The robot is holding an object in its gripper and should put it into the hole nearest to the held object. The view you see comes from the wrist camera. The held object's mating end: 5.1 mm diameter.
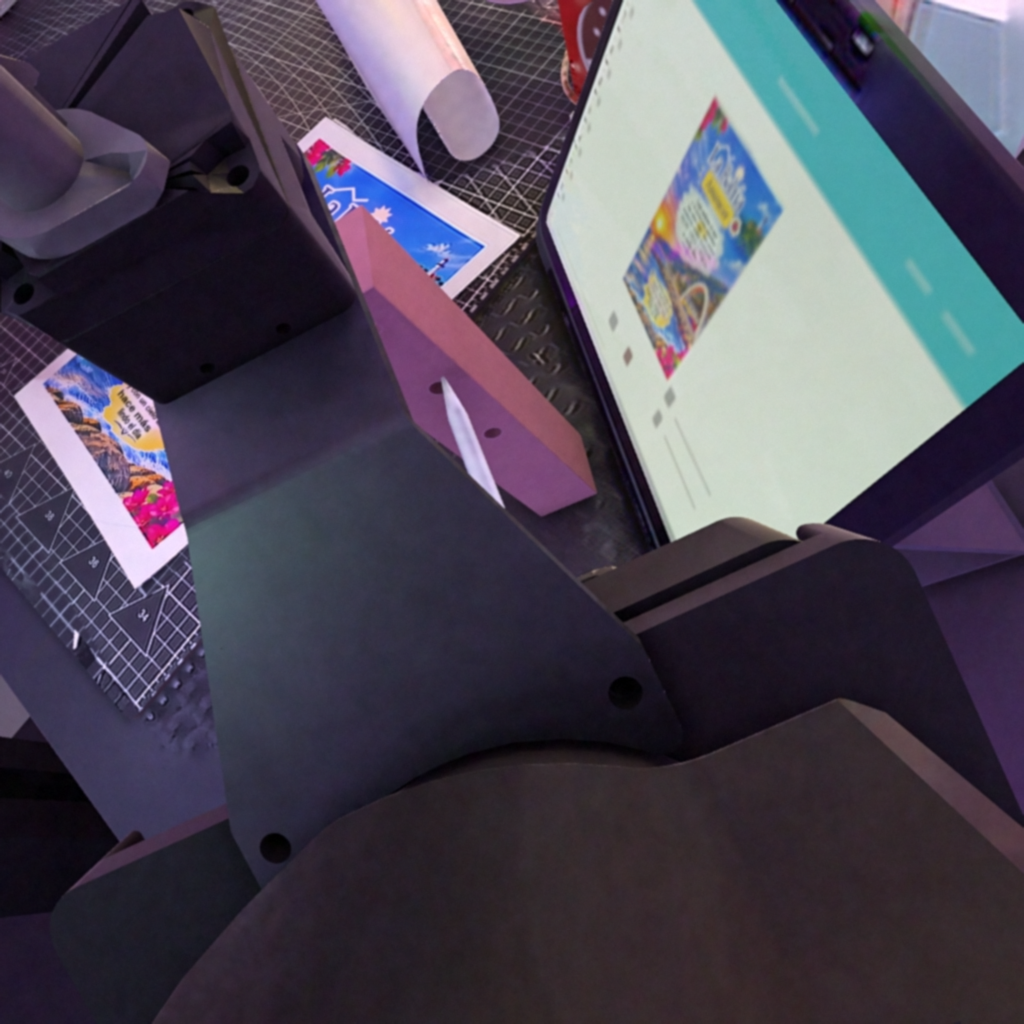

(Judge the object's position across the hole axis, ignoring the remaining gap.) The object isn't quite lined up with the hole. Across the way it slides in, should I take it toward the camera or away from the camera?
away
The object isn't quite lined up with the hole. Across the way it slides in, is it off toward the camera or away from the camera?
toward
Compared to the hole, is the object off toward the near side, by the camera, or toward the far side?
Toward the near side, 9.3 mm.
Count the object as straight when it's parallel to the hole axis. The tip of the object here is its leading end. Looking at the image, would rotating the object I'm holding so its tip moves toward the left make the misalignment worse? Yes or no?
Yes
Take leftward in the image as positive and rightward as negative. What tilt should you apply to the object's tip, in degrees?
-8°
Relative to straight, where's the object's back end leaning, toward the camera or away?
It's leaning toward the camera.
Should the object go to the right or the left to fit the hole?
It should go to the left.
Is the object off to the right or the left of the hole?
It's off to the right.
